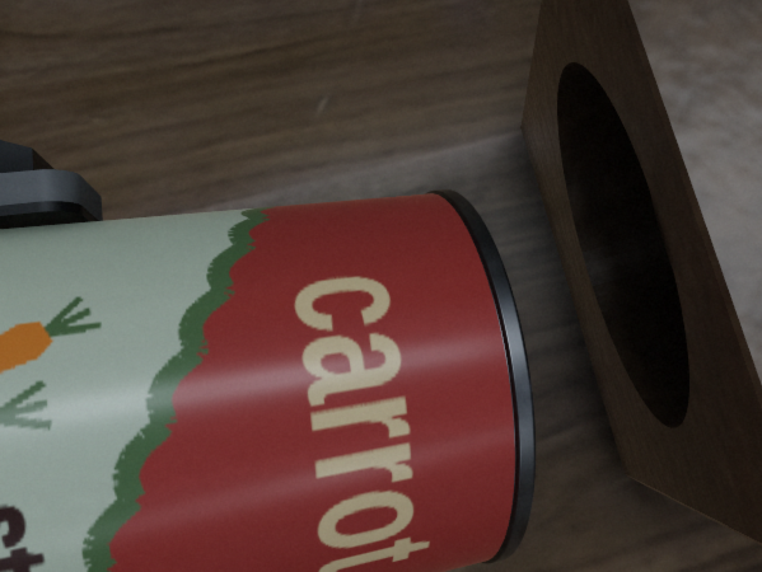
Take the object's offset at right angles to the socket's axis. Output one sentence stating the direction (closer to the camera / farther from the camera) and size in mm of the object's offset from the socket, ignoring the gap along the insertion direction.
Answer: The object is 5.1 mm farther from the camera.
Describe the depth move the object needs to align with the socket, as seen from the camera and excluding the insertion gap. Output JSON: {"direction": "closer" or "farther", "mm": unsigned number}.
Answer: {"direction": "closer", "mm": 5.1}
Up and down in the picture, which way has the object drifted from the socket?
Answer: Down
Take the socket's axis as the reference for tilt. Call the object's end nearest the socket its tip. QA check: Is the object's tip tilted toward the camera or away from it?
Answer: The tip is tilted 17° away from the camera.
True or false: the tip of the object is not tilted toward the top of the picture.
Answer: True
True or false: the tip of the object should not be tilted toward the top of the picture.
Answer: False
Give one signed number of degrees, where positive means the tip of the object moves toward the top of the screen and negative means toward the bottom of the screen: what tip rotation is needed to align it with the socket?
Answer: 7
